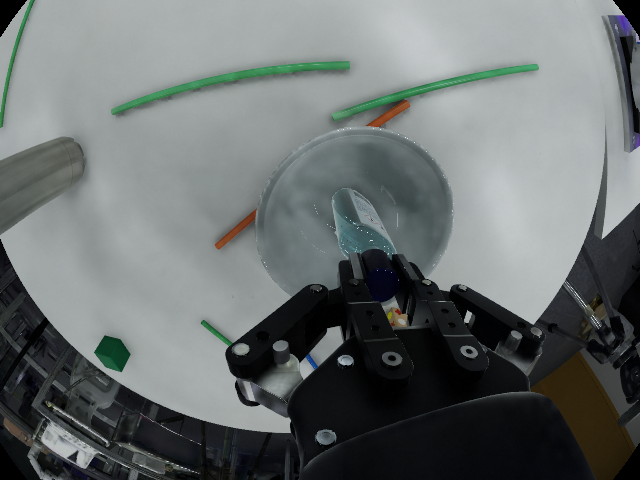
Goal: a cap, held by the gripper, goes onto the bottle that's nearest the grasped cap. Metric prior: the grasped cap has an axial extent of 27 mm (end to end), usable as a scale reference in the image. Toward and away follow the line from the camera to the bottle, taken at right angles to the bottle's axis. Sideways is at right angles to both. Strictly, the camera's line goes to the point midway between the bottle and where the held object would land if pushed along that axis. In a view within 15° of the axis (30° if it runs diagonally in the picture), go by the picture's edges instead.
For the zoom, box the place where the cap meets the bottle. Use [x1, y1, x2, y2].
[330, 200, 430, 300]
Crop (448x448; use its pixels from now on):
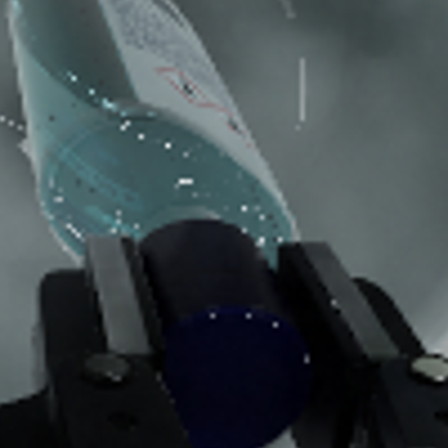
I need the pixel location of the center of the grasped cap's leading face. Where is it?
(192, 288)
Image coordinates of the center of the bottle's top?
(182, 246)
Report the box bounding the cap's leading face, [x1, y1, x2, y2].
[113, 217, 270, 355]
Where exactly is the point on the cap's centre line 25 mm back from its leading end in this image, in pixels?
(222, 384)
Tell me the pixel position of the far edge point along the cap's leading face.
(213, 350)
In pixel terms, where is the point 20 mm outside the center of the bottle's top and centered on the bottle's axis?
(208, 321)
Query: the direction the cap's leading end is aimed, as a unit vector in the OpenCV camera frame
[0.02, -0.42, 0.91]
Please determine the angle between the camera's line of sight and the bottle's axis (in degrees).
35°
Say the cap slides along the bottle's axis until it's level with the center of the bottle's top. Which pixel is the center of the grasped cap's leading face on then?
(178, 249)
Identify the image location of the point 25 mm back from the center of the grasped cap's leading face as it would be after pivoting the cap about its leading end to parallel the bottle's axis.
(228, 395)
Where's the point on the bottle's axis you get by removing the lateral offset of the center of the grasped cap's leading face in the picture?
(196, 286)
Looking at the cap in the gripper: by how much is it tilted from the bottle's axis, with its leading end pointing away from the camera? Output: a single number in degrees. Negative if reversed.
+5
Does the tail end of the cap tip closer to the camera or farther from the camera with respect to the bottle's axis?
Closer
